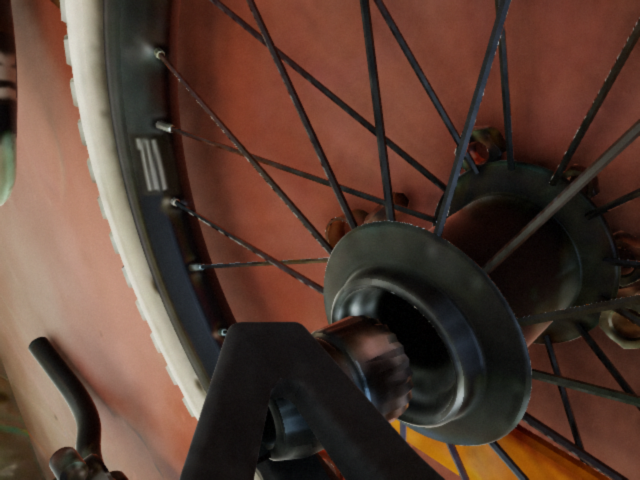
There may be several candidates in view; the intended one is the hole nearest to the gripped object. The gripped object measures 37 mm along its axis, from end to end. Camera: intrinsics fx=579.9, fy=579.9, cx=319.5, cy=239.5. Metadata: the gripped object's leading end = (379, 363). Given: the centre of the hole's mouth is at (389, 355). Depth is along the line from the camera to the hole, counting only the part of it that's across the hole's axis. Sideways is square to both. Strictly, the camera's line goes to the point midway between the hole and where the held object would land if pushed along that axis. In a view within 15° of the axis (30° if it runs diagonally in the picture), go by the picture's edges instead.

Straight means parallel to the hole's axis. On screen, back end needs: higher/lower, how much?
Lower, 12°
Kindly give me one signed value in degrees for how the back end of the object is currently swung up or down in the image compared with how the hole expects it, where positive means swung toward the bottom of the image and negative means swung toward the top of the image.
-12°
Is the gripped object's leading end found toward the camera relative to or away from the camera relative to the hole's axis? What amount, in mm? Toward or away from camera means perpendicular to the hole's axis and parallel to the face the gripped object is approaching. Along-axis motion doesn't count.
toward, 3 mm
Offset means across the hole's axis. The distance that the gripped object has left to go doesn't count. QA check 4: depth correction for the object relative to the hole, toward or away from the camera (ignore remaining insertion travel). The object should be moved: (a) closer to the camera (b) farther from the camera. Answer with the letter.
b
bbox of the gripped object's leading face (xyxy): [346, 313, 417, 414]
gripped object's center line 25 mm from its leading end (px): (284, 405)
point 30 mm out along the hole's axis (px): (295, 430)
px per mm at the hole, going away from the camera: 2.7
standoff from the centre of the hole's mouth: 6 mm
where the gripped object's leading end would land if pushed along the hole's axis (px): (396, 350)
